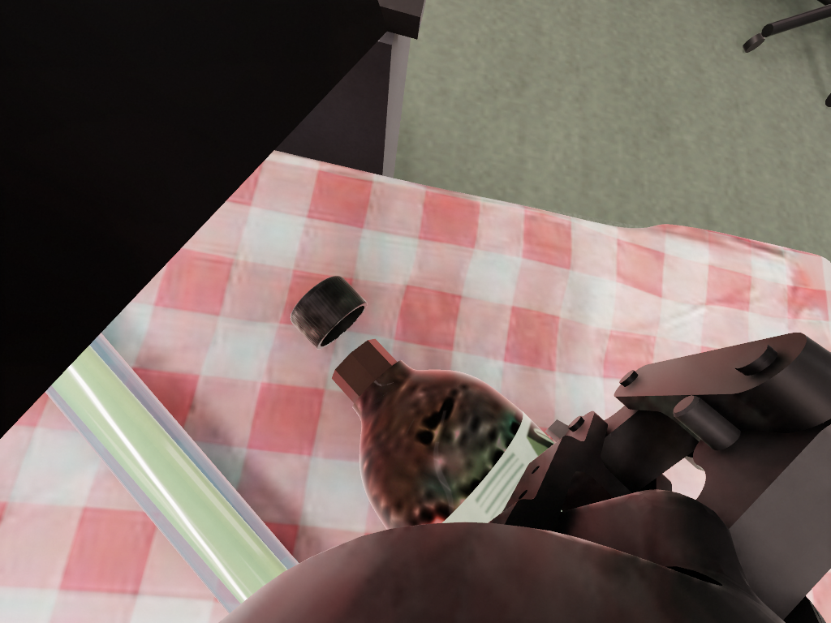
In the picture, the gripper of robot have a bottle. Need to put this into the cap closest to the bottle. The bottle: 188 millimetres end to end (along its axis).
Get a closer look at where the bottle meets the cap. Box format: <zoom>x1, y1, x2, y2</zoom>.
<zoom>240, 220, 530, 510</zoom>
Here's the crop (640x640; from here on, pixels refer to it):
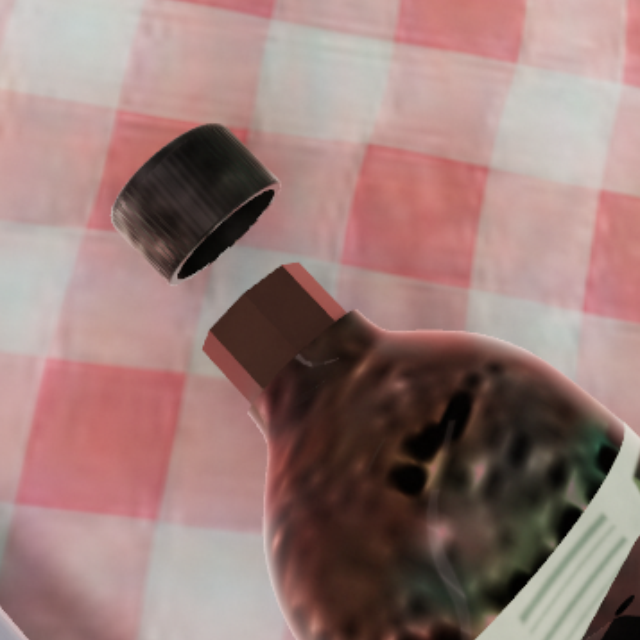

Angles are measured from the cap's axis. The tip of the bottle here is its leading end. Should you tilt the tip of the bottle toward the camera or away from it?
toward

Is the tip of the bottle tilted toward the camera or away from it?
away

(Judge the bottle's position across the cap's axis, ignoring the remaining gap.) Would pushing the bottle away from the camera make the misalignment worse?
No

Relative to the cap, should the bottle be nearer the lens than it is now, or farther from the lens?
Farther

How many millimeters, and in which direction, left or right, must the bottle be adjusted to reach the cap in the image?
6 mm, right

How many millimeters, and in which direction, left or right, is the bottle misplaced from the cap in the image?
6 mm, left
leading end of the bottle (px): [250, 304]
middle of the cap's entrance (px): [227, 234]
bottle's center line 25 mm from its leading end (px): [344, 404]
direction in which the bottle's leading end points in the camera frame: [-0.70, -0.69, 0.18]
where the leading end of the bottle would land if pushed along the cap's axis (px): [201, 252]
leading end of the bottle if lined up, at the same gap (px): [275, 284]
